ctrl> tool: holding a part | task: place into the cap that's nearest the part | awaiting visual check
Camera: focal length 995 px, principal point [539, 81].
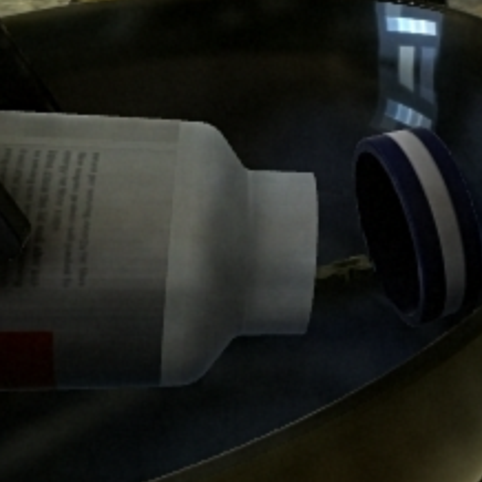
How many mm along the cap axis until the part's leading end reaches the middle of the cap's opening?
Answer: 16 mm
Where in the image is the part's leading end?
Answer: [307, 252]
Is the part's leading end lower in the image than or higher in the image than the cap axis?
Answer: higher
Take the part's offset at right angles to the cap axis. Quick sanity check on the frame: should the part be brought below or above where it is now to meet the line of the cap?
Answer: Below
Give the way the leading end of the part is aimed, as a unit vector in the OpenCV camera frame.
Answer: [0.94, 0.07, 0.32]
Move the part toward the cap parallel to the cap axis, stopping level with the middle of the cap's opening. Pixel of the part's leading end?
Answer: [382, 229]
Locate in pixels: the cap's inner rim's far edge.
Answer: [365, 239]
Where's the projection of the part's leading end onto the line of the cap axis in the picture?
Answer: [309, 257]
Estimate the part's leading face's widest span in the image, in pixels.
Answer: 161
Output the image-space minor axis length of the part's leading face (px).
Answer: 18
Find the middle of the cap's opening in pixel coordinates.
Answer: [385, 233]
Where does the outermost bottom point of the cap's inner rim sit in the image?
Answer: [410, 316]
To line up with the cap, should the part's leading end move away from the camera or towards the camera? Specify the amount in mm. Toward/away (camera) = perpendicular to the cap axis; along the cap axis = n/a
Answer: 2 mm towards
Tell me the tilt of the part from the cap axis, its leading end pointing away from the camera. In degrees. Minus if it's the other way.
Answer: -4
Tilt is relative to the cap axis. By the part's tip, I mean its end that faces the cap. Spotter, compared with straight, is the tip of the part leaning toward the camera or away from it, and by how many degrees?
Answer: Toward the camera, 4°
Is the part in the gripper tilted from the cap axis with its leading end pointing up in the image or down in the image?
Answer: down
